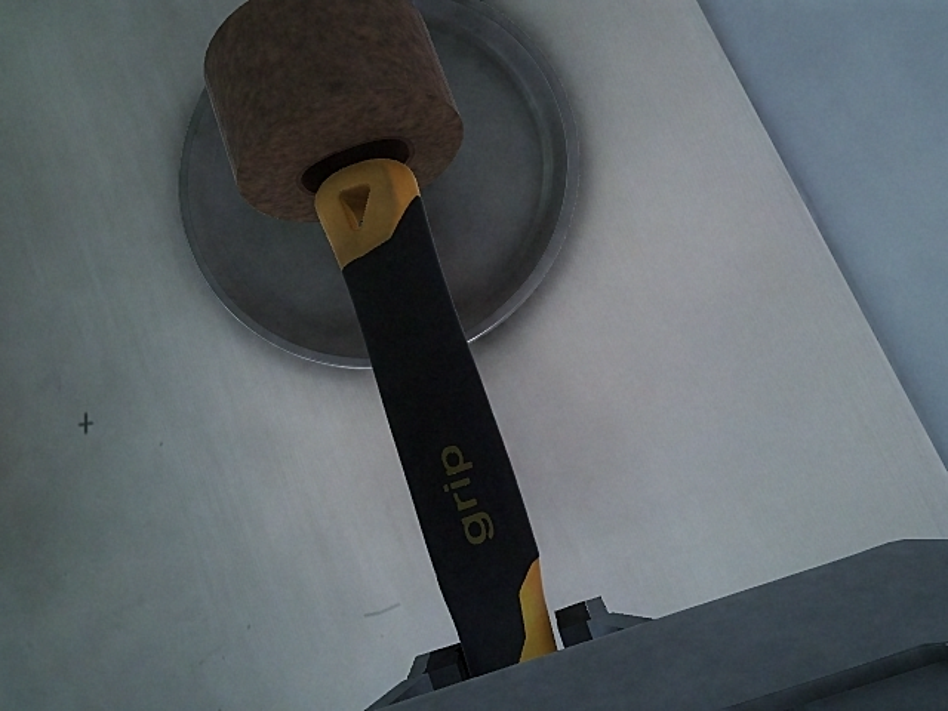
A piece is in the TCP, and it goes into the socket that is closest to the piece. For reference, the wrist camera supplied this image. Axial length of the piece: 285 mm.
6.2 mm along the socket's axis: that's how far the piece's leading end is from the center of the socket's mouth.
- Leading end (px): (360,176)
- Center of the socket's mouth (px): (356,167)
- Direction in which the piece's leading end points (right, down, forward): [-0.31, -0.92, 0.25]
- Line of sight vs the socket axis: 62 deg
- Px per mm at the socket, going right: 2.7
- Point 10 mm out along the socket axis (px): (364,192)
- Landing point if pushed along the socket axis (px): (354,160)
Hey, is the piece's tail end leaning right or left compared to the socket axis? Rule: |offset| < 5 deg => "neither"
neither
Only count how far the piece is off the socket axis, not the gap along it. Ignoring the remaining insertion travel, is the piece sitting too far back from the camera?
No.
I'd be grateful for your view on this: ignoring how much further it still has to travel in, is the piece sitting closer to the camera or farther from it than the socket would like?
closer
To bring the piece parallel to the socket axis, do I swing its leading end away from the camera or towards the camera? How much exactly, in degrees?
Towards, 7 deg
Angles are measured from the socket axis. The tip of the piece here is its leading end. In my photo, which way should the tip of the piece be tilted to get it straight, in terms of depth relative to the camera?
Toward the camera
